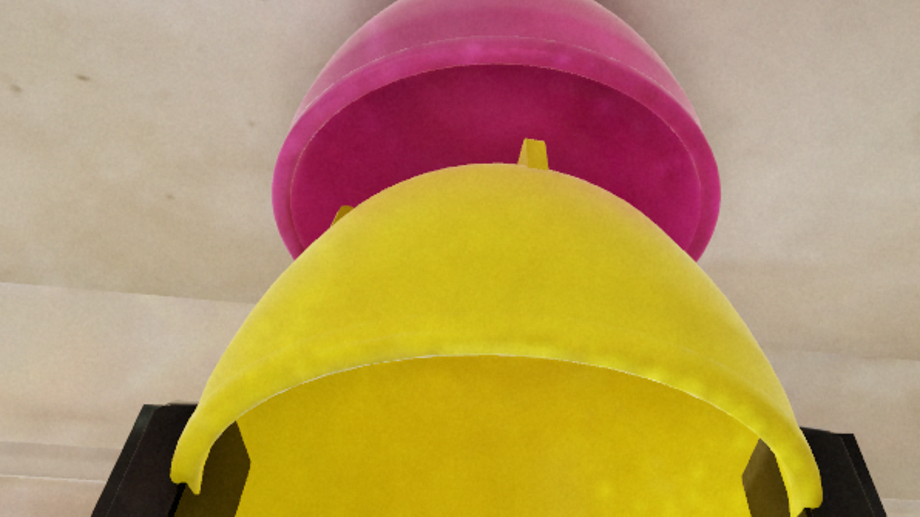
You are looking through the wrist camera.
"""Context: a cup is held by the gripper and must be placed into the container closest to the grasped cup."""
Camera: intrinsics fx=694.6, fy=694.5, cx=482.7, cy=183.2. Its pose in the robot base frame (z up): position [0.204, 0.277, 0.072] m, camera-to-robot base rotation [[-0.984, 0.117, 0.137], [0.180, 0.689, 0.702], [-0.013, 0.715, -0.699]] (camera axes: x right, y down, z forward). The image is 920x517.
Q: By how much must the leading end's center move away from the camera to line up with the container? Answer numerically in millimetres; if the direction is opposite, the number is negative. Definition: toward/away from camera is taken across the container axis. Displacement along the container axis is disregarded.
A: -2.9
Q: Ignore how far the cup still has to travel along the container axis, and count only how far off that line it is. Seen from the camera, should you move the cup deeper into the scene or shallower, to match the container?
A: Shallower
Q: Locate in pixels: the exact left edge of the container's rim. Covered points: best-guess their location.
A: x=291, y=231
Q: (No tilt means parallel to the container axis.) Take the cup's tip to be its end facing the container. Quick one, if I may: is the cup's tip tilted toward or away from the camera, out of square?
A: Away
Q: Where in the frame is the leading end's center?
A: x=497, y=272
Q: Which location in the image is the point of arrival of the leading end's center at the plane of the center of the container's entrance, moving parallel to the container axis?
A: x=497, y=245
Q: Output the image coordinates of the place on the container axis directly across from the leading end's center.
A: x=494, y=258
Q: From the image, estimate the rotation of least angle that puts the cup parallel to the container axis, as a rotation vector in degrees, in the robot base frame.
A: [-7, 0, 0]
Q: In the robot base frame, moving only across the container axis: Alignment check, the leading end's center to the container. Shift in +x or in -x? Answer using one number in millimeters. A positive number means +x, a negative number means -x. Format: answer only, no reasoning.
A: -0.2
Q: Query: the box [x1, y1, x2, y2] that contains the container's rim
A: [288, 65, 703, 340]
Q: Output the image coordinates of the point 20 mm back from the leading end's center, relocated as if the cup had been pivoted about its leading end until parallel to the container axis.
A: x=497, y=416
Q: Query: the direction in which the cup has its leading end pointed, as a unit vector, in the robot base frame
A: [0.00, 0.12, -0.99]
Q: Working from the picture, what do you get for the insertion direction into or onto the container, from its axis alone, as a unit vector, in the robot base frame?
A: [0.00, 0.00, -1.00]
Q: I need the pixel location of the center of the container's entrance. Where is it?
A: x=494, y=231
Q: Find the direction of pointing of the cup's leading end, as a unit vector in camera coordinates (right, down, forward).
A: [0.03, -0.62, 0.78]
